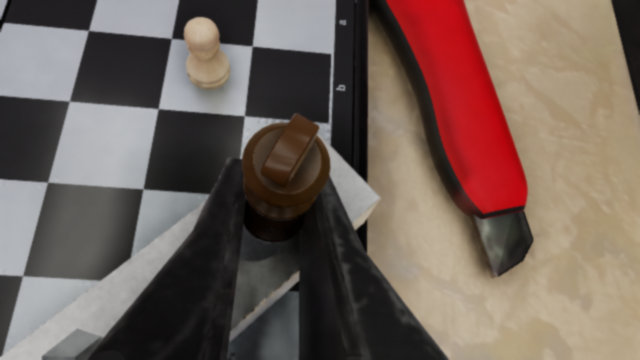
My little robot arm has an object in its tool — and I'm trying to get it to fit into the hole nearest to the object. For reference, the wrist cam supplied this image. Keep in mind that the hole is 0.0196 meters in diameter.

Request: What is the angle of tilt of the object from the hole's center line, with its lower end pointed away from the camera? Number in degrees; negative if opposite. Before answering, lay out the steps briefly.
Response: If it were straight, the object would be seen about 17° from end-on
It's seen about 13° from end-on
Its rear end leans 17 - 13 = 4° towards the camera, so its lower end points away from the camera
Final answer: 4
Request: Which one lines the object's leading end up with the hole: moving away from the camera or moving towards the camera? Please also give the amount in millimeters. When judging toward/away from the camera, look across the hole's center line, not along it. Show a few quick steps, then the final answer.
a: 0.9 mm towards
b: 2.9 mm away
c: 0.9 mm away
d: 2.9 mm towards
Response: Lower end at (273, 212), hole at (254, 226)
Gap along the axis ≈ 3.3 mm
Pushed straight in, it lands at (273, 216)
Its miss has a component of 9.9 px away from the camera
Scale that way ≈ 3.4 px/mm
Offset = 9.9 / 3.4 = 2.9 mm
Final answer: d
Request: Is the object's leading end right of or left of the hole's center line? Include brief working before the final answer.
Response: Lower end at (273, 212), hole at (254, 226)
Gap along the axis ≈ 3.3 mm
Pushed straight in, it lands at (273, 216)
Its miss has a component of 19.1 px right
Scale that way ≈ 3.55 px/mm
Offset = 19.1 / 3.55 = 5.4 mm
Final answer: Right
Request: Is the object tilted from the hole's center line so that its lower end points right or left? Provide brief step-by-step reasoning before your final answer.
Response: Lower end at (273, 212)
50 mm back along its center line: (289, 152)
If it were straight, that would be at (275, 132)
The difference has a component of 13.2 px right
At about 5.57 px/mm, that's 13.2 / 5.57 = 2.4 mm
Its rear end leans asin(2.4 / 50) = 3° that way, so its lower end points left
Final answer: Left
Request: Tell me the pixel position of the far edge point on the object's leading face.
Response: (271, 182)
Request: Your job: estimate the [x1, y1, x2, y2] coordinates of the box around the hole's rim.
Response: [218, 194, 289, 261]
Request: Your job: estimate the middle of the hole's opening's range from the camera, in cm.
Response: 13.5 cm
